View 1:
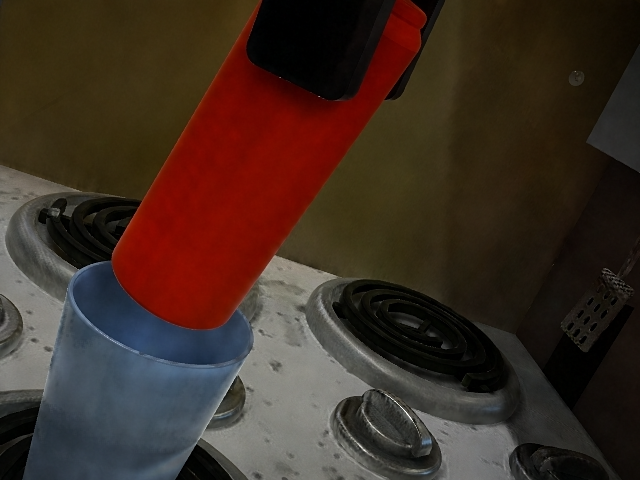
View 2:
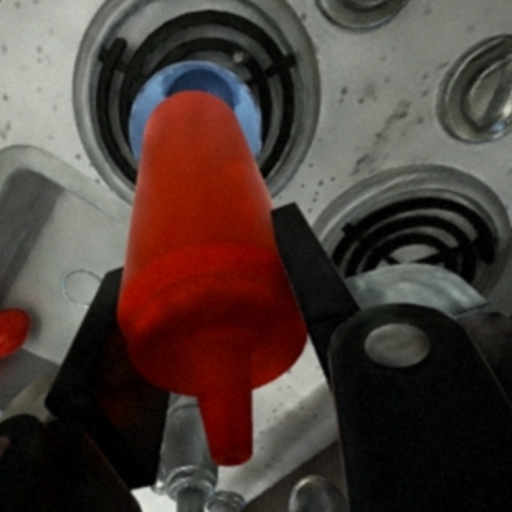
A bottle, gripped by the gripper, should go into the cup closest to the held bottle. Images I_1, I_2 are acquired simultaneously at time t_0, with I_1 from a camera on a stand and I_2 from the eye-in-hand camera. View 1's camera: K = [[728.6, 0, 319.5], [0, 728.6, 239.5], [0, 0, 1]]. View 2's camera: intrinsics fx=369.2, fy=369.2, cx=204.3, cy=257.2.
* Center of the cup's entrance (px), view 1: (164, 310)
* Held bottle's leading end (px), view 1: (171, 286)
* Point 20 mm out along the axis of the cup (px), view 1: (190, 241)
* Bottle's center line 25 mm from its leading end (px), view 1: (221, 209)
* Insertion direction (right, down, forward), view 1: [-0.38, 0.87, 0.31]
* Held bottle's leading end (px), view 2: (192, 140)
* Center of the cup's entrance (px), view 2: (195, 136)
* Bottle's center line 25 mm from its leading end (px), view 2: (197, 173)
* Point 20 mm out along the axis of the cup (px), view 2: (193, 148)
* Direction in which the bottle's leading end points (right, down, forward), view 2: [-0.07, -0.64, 0.77]
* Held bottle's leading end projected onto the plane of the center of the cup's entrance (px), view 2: (193, 136)
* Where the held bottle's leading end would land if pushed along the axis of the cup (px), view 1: (162, 310)
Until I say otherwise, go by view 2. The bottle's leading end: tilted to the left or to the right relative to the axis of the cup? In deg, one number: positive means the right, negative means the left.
-5
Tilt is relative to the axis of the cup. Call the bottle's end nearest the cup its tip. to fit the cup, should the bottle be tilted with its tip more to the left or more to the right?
right
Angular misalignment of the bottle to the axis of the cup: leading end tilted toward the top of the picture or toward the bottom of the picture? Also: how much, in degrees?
11° up
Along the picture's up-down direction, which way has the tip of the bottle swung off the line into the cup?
Upward
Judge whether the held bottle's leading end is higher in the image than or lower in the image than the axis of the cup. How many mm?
0 mm
